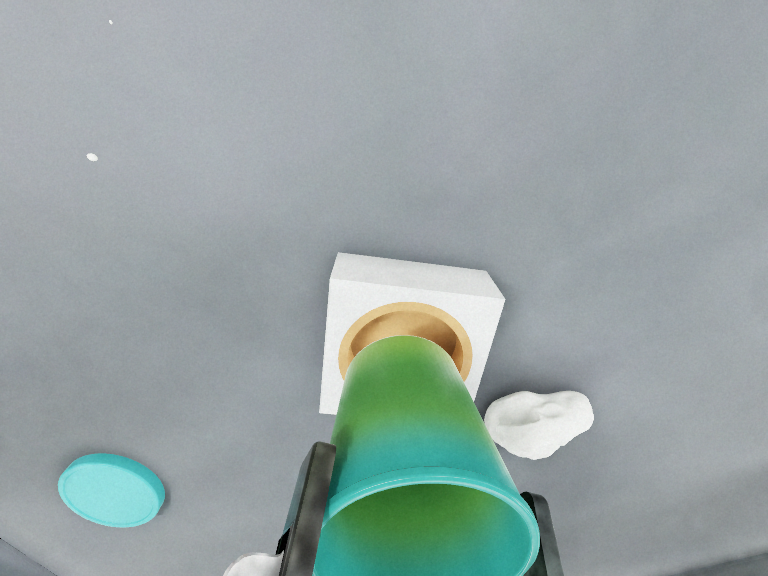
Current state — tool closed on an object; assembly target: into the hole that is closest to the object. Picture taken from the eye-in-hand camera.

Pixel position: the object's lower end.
(401, 380)

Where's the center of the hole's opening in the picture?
(405, 361)

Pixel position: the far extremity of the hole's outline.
(409, 405)

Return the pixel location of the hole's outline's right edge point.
(463, 356)

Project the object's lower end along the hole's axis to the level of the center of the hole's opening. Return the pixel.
(399, 356)

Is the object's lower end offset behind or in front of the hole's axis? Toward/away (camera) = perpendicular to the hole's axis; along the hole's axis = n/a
in front

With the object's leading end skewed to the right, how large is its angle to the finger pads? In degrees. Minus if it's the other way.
-0.2

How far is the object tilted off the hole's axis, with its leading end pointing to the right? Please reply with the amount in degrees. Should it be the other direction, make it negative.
-1.4
